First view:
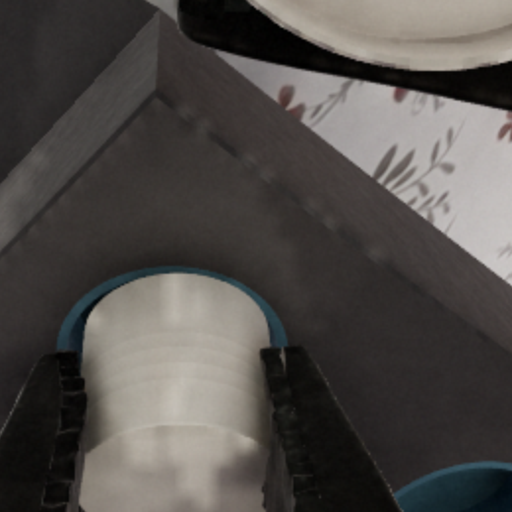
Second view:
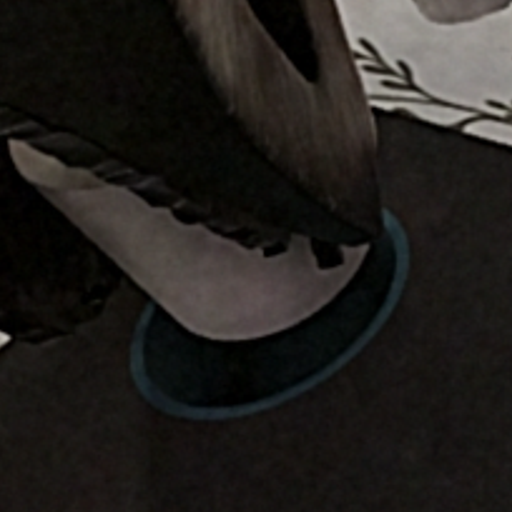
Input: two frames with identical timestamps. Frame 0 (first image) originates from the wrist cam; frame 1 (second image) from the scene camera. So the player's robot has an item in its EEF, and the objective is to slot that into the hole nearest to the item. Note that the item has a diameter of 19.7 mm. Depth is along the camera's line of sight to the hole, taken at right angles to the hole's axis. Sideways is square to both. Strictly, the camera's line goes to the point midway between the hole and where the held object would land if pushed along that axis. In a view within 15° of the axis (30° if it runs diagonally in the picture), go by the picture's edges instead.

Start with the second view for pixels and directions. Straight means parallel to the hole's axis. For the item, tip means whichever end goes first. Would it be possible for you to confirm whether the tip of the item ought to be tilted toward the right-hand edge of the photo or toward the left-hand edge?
It ought to be tilted toward the left-hand edge.

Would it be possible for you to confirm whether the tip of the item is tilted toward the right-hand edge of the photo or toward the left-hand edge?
It is tilted toward the right-hand edge.

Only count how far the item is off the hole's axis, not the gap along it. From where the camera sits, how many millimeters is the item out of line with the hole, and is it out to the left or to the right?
2.7 mm, to the right

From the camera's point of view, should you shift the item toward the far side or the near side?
The near side

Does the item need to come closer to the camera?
Yes.

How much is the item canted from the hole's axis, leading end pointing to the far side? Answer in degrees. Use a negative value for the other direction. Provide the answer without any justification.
7
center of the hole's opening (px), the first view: [172, 359]
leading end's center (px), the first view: [176, 339]
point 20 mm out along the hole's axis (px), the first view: [170, 487]
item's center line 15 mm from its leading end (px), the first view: [178, 445]
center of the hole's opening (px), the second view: [269, 298]
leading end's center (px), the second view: [270, 247]
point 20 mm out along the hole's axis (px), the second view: [133, 128]
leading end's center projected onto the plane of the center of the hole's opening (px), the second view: [281, 261]
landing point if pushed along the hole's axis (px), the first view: [176, 328]

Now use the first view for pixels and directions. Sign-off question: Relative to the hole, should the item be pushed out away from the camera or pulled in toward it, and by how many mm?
Out away from the camera, 4.5 mm

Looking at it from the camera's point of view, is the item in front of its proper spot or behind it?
front
